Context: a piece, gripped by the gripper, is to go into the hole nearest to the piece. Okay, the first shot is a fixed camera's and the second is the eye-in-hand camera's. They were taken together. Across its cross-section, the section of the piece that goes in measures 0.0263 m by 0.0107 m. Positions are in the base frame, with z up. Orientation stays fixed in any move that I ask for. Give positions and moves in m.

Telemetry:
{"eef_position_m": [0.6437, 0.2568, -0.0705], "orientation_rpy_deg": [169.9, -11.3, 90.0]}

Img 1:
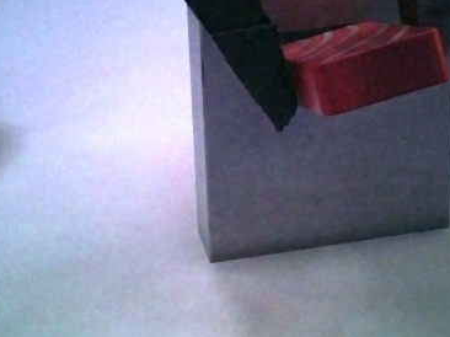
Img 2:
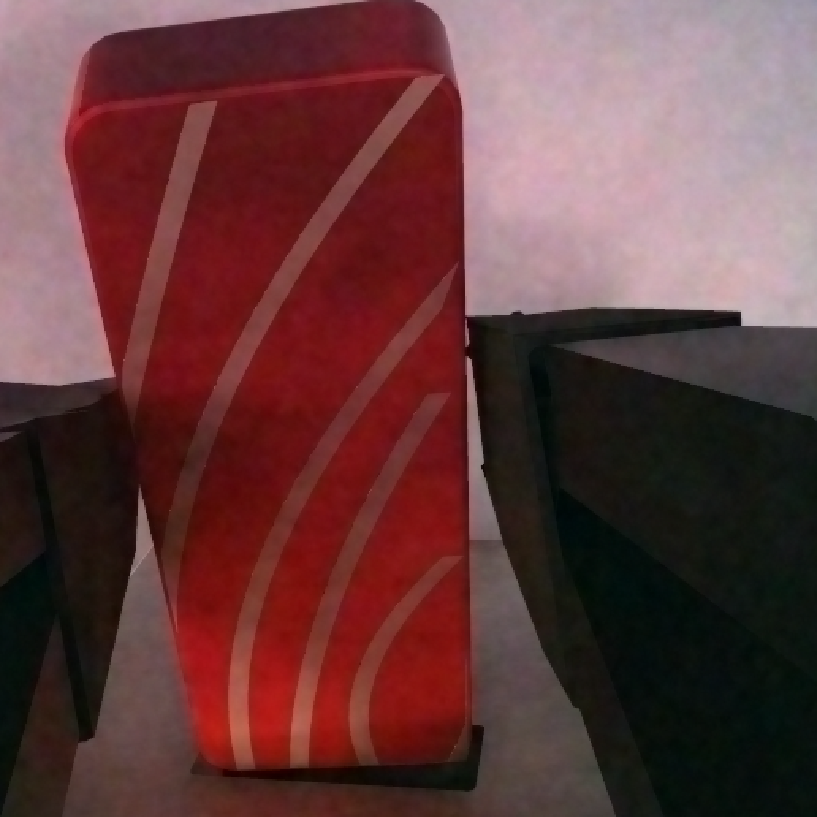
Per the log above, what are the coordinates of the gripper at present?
[0.6437, 0.2568, -0.0705]
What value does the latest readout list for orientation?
[169.9, -11.3, 90.0]
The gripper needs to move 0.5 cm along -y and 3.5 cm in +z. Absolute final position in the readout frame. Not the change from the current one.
[0.6437, 0.2518, -0.0355]
